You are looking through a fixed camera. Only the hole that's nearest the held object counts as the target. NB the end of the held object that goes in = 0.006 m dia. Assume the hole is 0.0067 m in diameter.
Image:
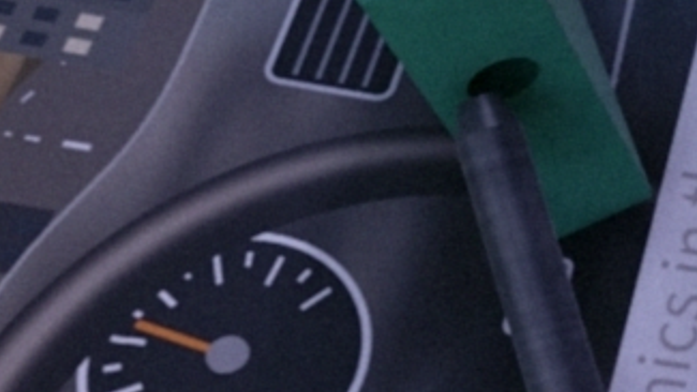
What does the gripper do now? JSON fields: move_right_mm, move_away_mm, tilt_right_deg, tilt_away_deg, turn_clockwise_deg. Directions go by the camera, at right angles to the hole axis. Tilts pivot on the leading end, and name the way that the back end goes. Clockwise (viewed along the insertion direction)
{"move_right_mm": 2.6, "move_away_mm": 1.3, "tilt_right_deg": 2, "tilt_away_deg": -14, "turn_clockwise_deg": 0}
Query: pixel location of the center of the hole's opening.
[503, 79]
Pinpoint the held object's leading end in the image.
[479, 101]
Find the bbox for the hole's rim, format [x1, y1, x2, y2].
[466, 57, 539, 101]
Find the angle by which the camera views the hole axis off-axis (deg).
59
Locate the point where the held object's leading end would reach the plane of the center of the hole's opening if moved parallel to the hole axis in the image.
[472, 83]
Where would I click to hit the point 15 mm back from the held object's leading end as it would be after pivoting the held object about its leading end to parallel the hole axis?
[525, 240]
